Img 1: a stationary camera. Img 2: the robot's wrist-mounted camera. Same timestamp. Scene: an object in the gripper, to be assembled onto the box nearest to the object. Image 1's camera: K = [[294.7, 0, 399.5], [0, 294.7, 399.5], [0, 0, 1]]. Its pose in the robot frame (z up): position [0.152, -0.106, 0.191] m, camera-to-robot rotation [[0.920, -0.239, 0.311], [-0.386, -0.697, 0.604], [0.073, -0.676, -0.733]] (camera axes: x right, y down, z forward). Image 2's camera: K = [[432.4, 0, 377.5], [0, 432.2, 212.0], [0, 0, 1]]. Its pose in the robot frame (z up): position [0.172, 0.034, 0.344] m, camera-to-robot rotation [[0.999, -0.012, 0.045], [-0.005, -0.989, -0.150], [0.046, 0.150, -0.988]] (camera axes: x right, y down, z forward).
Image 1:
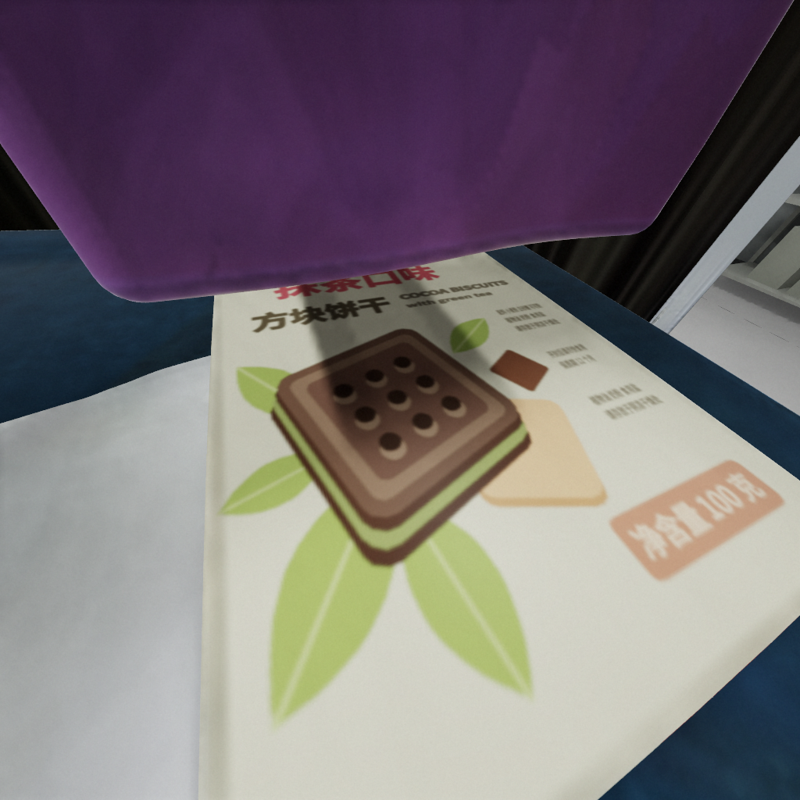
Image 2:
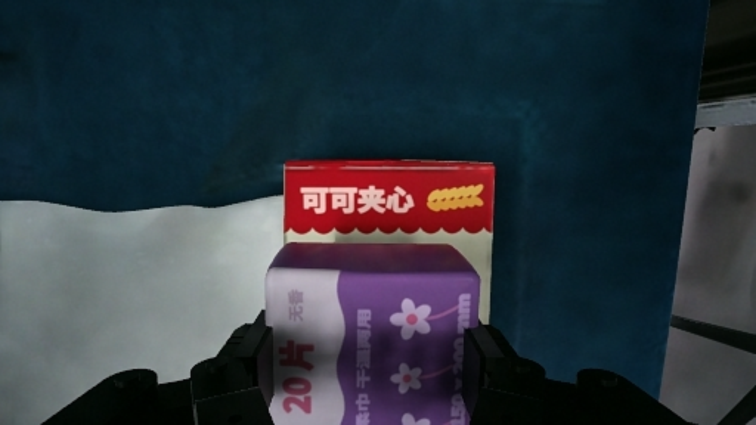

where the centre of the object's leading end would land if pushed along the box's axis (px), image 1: (370, 322)
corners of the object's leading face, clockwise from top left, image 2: (280, 241), (453, 243), (446, 416), (282, 416)
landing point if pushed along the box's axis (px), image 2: (364, 305)
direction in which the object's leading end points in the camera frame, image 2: [-0.02, -0.14, 0.99]
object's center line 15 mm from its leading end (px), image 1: (366, 74)

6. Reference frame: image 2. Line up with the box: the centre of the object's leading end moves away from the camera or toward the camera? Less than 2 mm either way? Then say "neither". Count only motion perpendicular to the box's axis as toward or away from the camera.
away

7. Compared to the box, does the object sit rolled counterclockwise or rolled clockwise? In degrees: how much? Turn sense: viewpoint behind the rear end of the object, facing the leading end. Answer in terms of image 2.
0.2° clockwise

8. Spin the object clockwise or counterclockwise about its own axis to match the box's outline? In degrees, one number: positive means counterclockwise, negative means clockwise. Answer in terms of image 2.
0.2
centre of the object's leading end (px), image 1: (369, 189)
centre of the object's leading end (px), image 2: (366, 332)
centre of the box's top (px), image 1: (419, 330)

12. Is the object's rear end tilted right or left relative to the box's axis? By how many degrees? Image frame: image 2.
1.3° left

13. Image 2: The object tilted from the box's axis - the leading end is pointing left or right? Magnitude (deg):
1.3° right

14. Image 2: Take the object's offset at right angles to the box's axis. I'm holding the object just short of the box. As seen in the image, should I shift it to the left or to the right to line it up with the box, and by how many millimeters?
To the right, 10.5 mm

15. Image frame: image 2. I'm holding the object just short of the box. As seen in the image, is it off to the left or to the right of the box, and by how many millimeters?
To the left, 10.5 mm
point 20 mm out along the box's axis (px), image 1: (431, 251)
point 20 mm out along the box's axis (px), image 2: (391, 338)
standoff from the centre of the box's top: 29.6 mm
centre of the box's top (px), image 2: (388, 319)
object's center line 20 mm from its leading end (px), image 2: (365, 354)

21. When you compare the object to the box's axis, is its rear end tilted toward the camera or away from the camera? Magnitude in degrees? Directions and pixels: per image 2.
0.9° toward

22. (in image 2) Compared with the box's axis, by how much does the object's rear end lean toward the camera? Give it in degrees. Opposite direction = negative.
0.9
